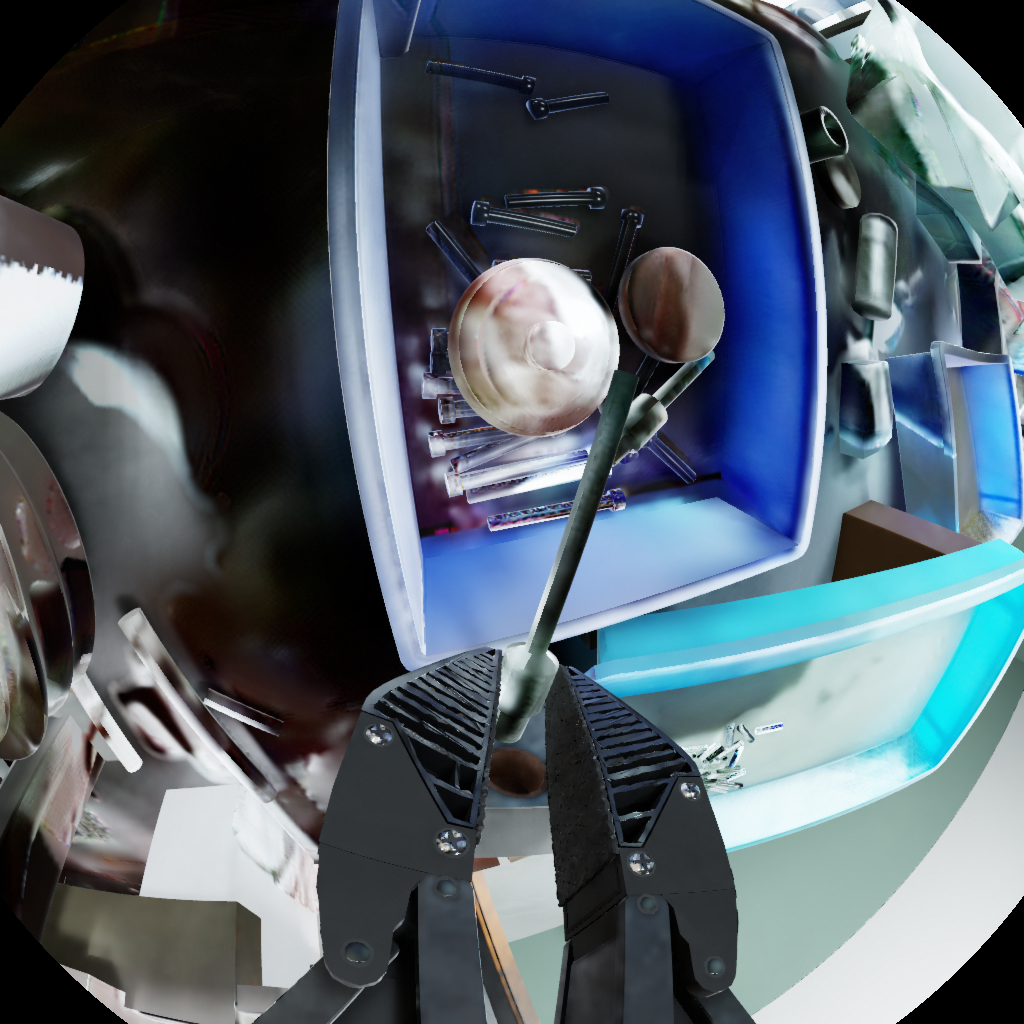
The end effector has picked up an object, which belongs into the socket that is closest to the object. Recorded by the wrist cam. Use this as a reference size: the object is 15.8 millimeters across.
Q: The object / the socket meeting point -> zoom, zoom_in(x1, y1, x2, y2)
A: zoom_in(370, 550, 690, 870)
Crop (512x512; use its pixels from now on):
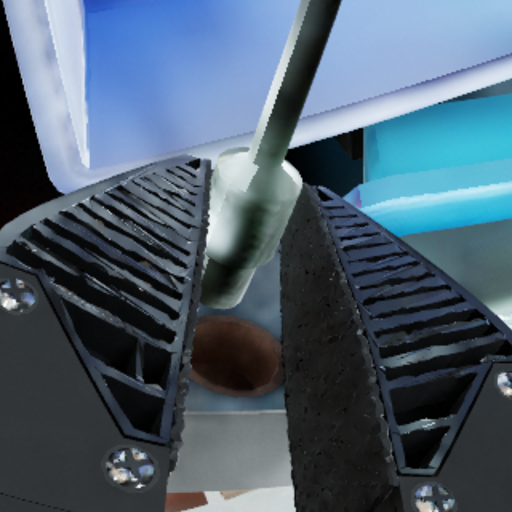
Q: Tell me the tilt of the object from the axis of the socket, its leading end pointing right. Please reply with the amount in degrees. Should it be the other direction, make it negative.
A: -1.0
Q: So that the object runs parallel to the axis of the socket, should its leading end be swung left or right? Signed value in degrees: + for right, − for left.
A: +1.0
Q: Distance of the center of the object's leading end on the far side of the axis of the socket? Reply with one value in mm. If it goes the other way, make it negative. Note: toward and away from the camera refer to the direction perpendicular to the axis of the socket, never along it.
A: +7.9
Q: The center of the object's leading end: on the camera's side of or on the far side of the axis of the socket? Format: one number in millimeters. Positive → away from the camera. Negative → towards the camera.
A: +7.9
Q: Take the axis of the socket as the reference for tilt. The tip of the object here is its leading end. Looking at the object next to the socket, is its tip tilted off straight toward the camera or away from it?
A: Its tip is tilted off away from the camera.
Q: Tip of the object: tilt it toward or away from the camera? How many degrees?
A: Toward, 1.7°
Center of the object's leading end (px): [215, 289]
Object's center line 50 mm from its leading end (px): [294, 76]
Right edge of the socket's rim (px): [278, 369]
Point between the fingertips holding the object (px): [247, 186]
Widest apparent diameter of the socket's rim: 98 px
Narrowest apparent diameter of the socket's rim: 65 px
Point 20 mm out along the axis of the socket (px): [261, 282]
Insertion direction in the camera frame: [-0.26, 0.94, 0.22]
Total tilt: 2.0 degrees
